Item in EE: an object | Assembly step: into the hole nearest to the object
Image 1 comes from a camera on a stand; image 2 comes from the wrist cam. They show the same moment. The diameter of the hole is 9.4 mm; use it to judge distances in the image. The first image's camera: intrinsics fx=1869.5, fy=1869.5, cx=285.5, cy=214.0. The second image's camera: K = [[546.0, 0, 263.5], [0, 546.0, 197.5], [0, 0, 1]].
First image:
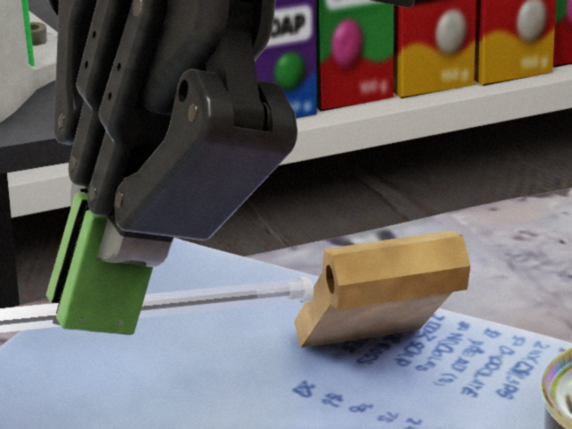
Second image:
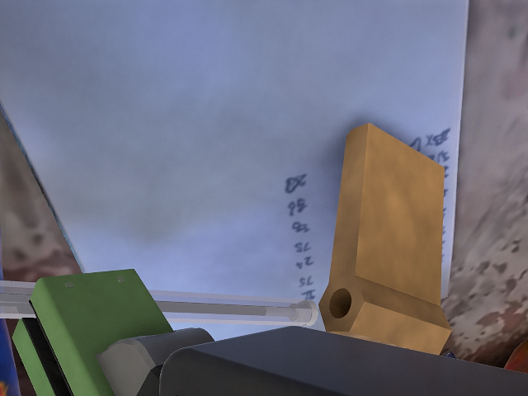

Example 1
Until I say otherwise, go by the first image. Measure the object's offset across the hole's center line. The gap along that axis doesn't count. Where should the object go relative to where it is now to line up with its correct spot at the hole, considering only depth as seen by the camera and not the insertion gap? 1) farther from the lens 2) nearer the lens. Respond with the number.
1

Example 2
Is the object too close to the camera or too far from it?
Too close

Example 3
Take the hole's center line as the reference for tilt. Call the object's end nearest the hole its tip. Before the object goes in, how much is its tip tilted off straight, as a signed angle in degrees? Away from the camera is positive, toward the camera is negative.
+10°

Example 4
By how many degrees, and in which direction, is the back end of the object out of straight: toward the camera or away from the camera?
10°, toward the camera

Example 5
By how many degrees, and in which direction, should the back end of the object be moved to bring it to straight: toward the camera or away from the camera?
10°, away from the camera

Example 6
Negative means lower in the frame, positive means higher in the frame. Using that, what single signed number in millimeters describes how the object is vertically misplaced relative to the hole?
-2 mm

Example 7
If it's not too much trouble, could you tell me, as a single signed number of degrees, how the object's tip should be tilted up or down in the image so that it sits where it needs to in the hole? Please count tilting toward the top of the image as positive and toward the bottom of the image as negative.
+3°

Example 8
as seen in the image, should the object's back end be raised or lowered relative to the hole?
it should be lowered.
